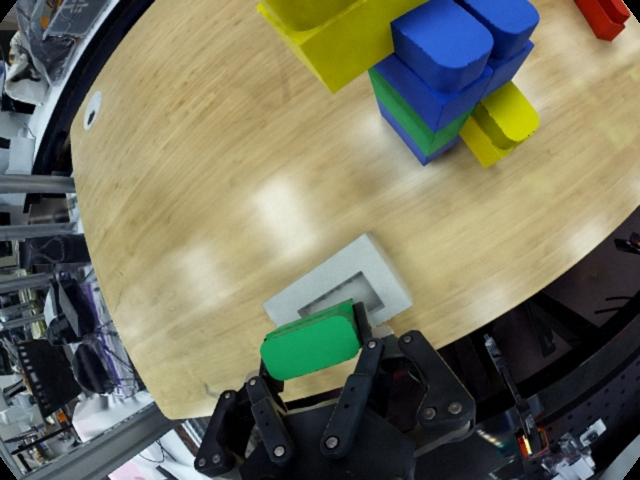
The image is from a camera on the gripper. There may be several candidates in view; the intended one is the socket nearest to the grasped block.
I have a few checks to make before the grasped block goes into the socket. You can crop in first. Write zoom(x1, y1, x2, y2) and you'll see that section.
zoom(260, 250, 440, 430)
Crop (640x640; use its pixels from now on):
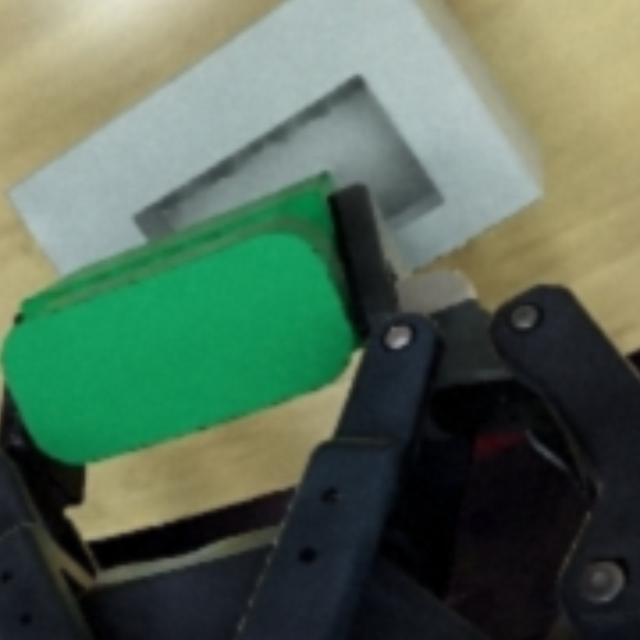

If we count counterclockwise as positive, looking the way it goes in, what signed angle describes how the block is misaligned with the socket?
-10°

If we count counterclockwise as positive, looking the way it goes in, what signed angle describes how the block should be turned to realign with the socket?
10°

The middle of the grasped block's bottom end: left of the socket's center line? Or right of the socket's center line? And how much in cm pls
1.02 cm left

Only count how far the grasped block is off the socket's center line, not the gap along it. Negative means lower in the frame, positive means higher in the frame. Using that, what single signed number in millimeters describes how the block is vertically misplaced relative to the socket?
-15.8 mm

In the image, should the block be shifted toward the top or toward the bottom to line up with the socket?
Toward the top

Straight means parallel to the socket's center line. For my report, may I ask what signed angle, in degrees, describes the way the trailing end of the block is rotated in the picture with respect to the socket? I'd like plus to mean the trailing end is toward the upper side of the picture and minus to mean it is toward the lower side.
+12°

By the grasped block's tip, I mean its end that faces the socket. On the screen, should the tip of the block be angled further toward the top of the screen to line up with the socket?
Yes

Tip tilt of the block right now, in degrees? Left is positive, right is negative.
+8°

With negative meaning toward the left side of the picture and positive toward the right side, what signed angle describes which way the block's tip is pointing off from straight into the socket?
-8°
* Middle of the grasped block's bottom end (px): [225, 284]
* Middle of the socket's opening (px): [281, 212]
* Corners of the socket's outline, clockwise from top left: [130, 216], [359, 72], [446, 202], [210, 332]
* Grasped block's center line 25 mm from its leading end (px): [205, 310]
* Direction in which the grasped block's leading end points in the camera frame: [0.17, 0.12, 0.98]
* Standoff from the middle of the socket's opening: 0.86 cm
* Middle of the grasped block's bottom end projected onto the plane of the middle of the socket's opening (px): [237, 270]
